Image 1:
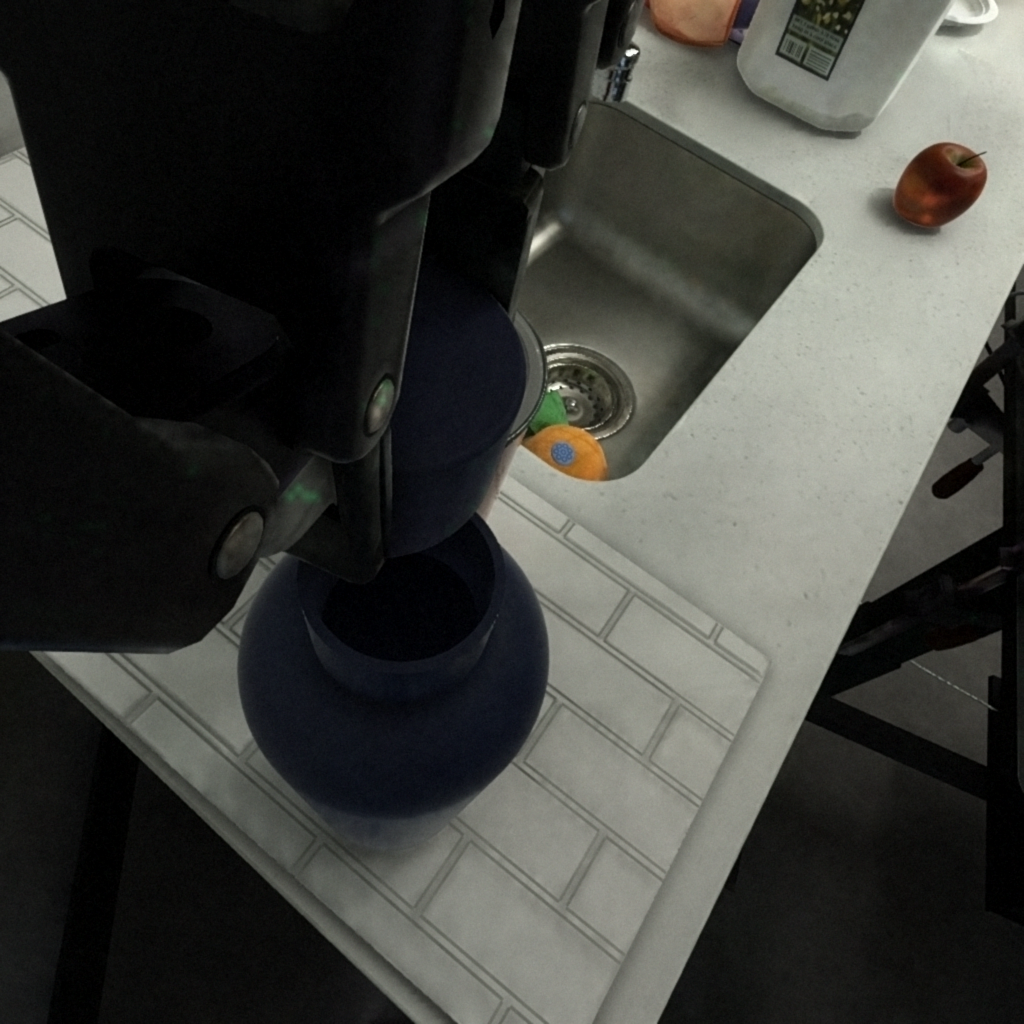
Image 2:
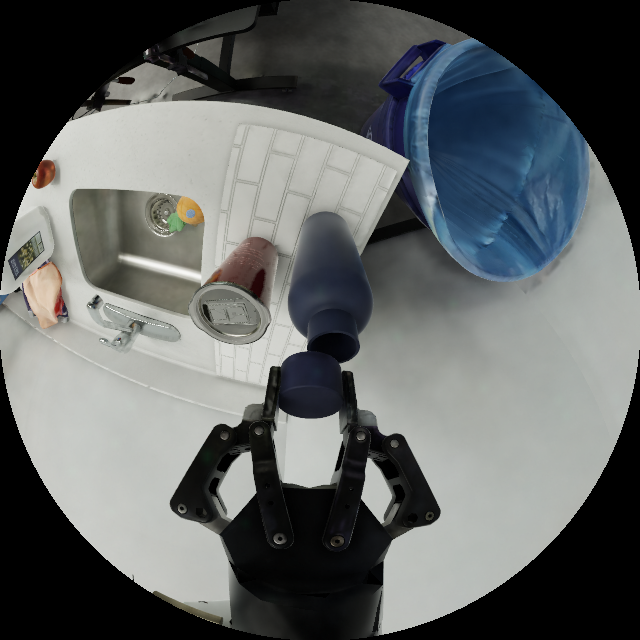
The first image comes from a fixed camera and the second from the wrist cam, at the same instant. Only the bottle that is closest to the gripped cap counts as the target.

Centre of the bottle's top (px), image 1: (404, 571)
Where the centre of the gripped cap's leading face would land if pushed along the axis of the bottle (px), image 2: (311, 359)
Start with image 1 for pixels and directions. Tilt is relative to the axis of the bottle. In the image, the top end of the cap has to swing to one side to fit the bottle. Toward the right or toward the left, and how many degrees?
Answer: Toward the left, 4°
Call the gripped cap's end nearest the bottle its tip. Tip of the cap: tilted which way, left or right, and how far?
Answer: 4° to the left
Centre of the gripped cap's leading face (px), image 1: (373, 450)
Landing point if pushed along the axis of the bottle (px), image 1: (374, 479)
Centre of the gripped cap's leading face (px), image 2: (310, 370)
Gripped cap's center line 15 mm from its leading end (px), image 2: (310, 388)
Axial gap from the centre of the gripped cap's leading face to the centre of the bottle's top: 10 mm
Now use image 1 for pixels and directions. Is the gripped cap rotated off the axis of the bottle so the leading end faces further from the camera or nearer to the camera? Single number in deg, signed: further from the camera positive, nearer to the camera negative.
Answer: 1
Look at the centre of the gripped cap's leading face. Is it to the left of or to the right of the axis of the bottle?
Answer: Left
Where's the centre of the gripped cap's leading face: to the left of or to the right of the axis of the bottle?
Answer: Left
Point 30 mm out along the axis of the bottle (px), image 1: (409, 483)
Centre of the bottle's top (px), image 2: (333, 349)
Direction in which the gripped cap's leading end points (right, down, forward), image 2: [-0.01, -0.63, 0.78]
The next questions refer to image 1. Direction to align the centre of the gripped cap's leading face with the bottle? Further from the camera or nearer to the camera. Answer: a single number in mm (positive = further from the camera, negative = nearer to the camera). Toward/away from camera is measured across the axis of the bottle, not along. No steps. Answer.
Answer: -19
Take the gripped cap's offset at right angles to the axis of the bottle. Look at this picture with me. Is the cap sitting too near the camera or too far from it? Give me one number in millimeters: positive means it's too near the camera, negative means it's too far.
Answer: -19 mm
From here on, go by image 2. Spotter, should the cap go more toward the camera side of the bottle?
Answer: Yes
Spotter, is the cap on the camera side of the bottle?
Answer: No
